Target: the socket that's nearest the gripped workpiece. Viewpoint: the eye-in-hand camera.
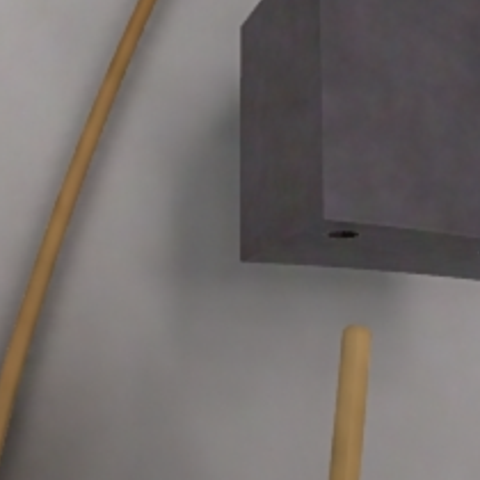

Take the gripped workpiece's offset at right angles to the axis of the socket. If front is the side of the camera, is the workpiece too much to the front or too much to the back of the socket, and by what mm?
Too much to the front, 7 mm.

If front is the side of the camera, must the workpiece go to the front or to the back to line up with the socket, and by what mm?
To the back, 7 mm.

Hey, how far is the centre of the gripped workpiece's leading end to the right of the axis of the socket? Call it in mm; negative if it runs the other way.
2

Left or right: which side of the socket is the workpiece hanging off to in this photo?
right

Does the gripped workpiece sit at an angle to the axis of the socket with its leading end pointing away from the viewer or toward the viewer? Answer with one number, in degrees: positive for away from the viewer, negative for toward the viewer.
-3.0

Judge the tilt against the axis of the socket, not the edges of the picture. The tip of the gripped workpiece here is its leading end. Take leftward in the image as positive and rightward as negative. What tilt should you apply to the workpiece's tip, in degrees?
5.2°

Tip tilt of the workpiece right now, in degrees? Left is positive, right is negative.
-5.2°
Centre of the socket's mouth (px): (342, 234)
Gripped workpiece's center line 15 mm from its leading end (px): (349, 416)
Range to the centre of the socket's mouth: 13.2 cm
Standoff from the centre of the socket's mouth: 17 mm
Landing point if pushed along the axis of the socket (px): (356, 226)
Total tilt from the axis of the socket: 6.0 degrees
